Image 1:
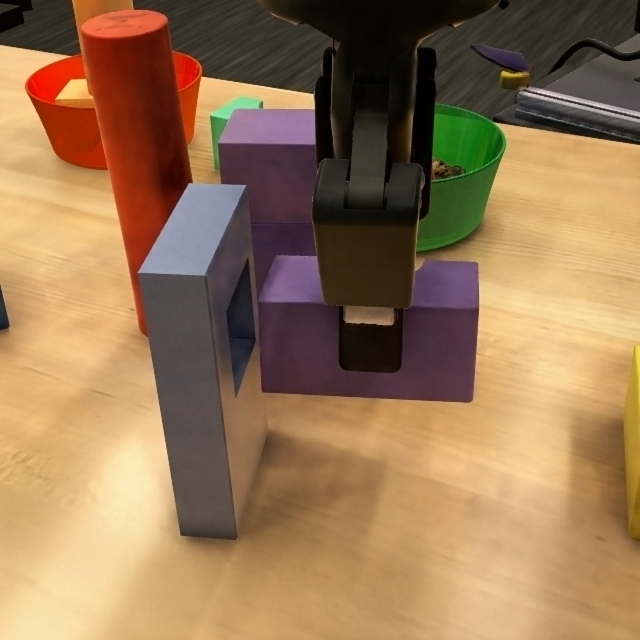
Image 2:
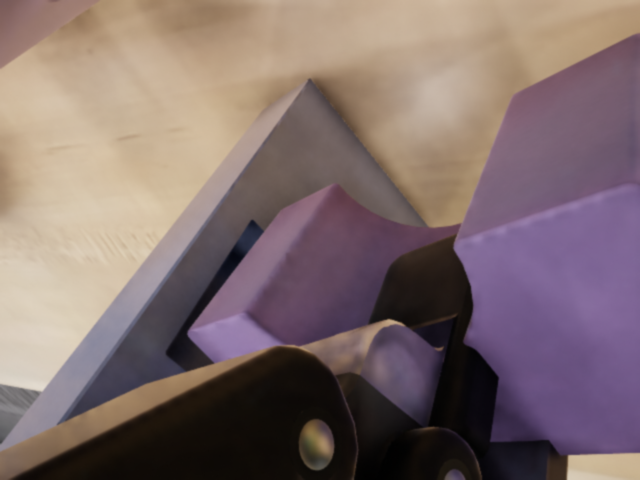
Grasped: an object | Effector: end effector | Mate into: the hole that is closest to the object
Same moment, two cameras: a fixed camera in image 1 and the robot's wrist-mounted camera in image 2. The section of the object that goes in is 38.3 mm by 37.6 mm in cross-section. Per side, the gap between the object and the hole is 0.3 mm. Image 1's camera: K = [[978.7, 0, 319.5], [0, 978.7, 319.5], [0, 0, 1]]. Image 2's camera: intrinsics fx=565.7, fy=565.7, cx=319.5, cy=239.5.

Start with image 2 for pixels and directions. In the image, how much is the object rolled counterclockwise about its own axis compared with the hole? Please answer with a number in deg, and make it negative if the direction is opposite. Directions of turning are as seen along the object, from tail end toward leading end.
-5
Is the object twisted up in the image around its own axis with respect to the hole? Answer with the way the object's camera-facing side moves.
Yes
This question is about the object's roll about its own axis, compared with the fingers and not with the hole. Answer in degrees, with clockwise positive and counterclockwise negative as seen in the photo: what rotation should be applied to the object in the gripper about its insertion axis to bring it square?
-5°
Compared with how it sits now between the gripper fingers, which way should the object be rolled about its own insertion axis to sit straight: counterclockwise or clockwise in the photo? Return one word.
counterclockwise
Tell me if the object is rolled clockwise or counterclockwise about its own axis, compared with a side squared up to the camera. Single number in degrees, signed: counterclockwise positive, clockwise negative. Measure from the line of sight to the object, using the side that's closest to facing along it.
35
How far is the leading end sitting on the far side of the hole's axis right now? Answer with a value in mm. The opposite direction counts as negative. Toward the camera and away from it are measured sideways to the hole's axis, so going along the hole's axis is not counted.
-2.1
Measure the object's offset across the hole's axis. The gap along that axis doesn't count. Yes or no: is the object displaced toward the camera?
Yes
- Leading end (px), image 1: [267, 322]
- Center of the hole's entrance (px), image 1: [242, 327]
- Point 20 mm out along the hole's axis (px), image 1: [295, 329]
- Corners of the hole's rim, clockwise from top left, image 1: [248, 255], [255, 340], [235, 400], [226, 311]
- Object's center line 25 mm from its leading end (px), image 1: [334, 325]
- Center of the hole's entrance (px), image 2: [272, 334]
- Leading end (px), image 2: [293, 329]
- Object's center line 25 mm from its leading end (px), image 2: [384, 304]
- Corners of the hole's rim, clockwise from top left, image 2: [251, 218], [350, 321], [293, 460], [164, 353]
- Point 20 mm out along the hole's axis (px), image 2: [335, 318]
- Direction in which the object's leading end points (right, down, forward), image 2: [-0.69, 0.28, 0.67]
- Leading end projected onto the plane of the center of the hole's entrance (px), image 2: [265, 336]
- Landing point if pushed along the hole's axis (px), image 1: [242, 321]
